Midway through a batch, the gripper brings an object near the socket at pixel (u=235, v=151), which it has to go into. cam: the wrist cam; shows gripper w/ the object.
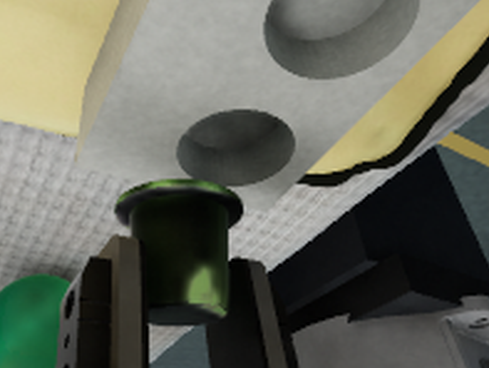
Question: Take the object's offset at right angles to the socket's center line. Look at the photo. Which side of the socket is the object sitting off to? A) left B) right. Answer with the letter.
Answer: A
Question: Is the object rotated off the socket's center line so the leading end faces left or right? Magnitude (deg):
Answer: 2° right
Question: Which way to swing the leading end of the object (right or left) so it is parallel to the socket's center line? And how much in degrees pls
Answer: 2° left
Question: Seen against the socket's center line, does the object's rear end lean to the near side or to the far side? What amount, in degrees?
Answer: 9° to the far side
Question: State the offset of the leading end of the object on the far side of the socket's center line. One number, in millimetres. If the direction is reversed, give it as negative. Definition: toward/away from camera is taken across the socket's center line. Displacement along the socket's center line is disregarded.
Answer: -7.2
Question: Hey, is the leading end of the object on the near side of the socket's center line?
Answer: Yes
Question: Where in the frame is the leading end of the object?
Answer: (179, 208)
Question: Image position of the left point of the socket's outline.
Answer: (176, 156)
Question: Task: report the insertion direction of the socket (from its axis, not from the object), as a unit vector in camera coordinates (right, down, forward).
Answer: [-0.04, -0.77, 0.63]
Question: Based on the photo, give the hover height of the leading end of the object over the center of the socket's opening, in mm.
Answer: 24.3
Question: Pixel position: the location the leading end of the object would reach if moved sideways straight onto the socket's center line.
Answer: (244, 218)
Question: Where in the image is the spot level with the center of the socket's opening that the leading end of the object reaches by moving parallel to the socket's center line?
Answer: (177, 140)
